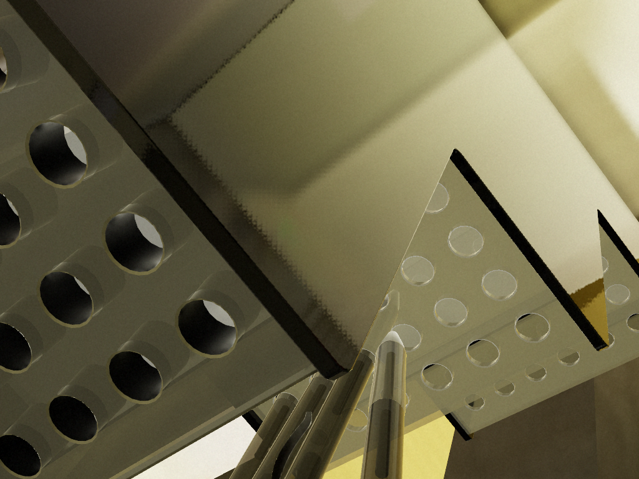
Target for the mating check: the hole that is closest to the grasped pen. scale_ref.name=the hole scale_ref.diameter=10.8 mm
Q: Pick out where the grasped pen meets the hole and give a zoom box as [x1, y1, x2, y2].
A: [340, 280, 440, 380]
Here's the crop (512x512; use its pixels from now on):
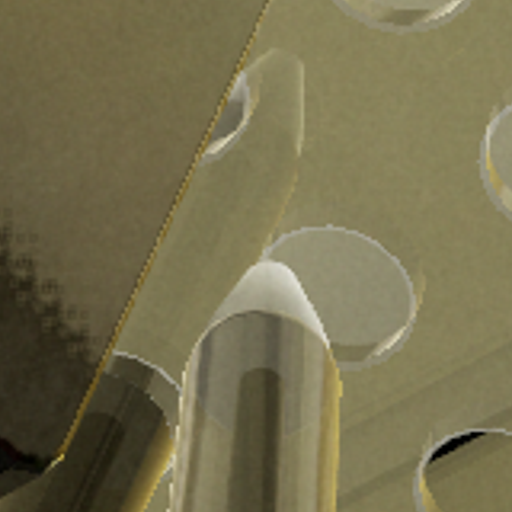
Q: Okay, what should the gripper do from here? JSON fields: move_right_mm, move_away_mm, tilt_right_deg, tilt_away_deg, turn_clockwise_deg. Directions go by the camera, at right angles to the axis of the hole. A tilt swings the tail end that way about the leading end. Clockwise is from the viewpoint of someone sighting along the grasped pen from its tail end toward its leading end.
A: {"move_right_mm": 4.6, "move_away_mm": 0.8, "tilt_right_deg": -8, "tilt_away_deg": 9, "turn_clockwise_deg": 0}
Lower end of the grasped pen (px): [270, 279]
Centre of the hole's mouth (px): [333, 297]
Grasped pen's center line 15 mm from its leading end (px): [262, 374]
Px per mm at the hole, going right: 14.2
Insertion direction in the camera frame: [0.30, -0.38, 0.87]
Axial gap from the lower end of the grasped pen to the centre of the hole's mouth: 0.002 m
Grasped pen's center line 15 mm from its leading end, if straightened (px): [222, 389]
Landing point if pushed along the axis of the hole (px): [277, 263]
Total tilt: 12 degrees
